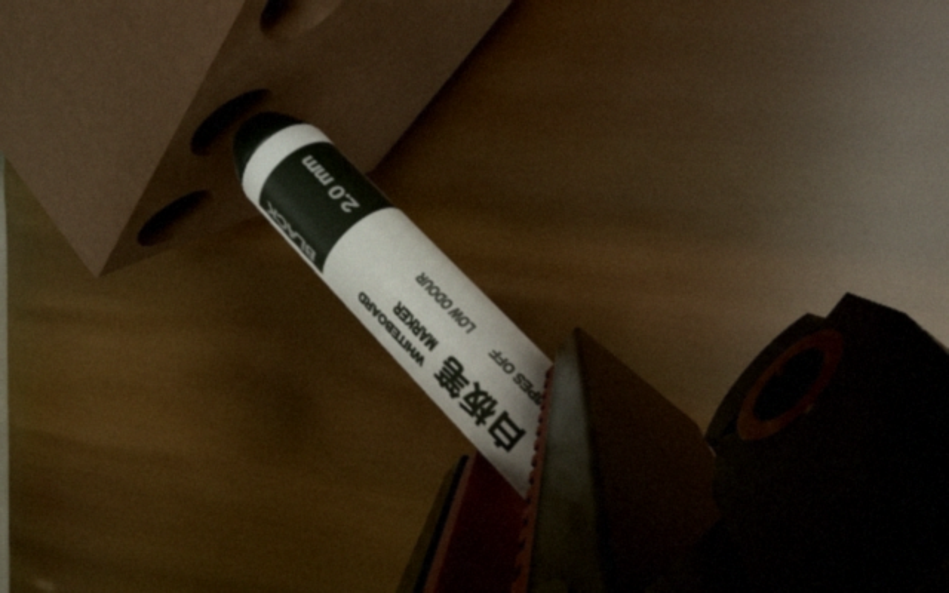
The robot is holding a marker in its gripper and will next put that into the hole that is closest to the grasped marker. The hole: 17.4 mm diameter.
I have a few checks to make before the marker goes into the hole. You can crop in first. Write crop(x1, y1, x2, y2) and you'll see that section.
crop(120, 0, 550, 430)
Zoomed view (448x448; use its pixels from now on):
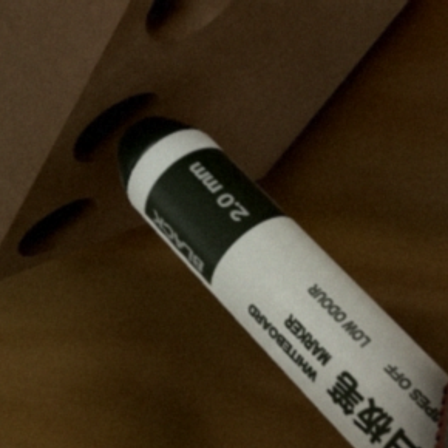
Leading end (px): (142, 140)
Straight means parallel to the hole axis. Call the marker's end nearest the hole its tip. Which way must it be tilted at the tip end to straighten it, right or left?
right
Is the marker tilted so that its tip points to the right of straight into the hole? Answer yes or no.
no
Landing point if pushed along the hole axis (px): (128, 122)
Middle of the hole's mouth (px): (118, 128)
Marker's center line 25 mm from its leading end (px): (235, 238)
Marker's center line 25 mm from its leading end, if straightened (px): (233, 259)
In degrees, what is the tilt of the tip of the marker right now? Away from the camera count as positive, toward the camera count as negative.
+16°
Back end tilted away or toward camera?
toward
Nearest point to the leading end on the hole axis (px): (133, 146)
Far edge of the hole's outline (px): (131, 144)
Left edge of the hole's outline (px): (75, 159)
